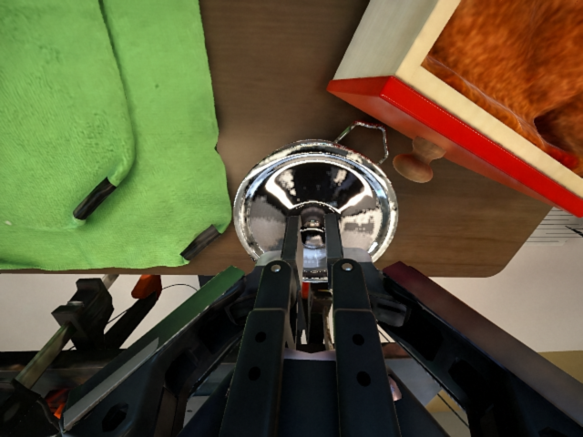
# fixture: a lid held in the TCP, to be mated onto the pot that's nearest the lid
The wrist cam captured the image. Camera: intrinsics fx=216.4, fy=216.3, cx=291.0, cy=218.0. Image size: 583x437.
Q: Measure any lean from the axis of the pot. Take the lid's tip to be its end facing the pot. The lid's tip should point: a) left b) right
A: a
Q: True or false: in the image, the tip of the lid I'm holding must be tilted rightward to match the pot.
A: False
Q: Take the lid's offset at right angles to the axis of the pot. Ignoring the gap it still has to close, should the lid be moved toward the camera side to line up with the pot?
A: No
